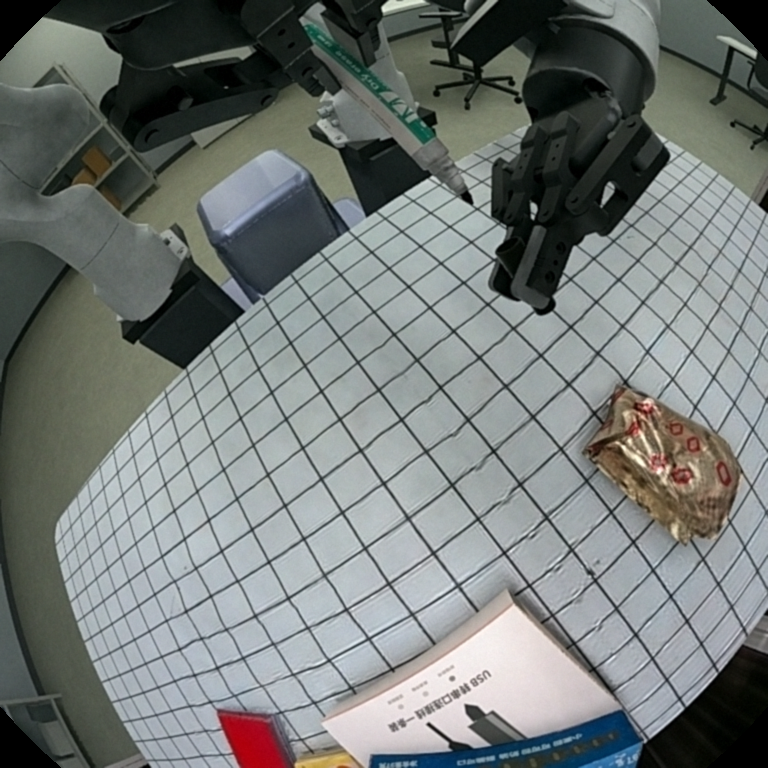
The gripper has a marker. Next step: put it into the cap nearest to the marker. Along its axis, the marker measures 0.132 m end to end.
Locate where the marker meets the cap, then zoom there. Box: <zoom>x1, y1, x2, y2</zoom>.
<zoom>370, 120, 520, 270</zoom>
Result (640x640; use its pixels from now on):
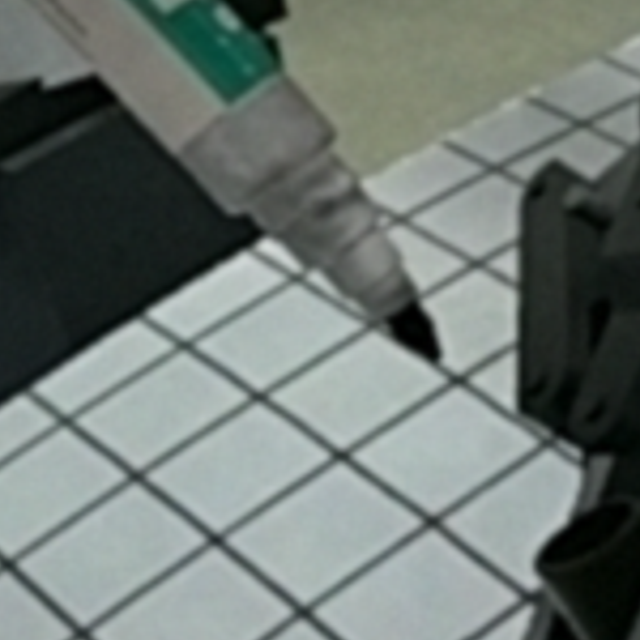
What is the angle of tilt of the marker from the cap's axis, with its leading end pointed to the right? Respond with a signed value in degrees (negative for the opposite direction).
+1
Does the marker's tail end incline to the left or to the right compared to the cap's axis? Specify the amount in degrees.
1 degree left
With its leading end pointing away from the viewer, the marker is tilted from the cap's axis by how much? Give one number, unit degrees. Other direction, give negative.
-2
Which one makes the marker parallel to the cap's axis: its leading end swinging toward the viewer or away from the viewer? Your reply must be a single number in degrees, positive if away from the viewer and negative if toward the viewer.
+2
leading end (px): (439, 360)
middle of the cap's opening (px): (585, 533)
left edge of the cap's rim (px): (541, 562)
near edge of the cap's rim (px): (596, 549)
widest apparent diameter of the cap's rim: 105 px
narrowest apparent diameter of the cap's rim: 37 px
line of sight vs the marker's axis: 81 degrees
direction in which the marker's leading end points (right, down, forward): [0.66, 0.65, 0.38]
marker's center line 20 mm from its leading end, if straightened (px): (332, 222)
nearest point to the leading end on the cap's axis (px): (458, 351)
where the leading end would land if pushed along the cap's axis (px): (566, 539)
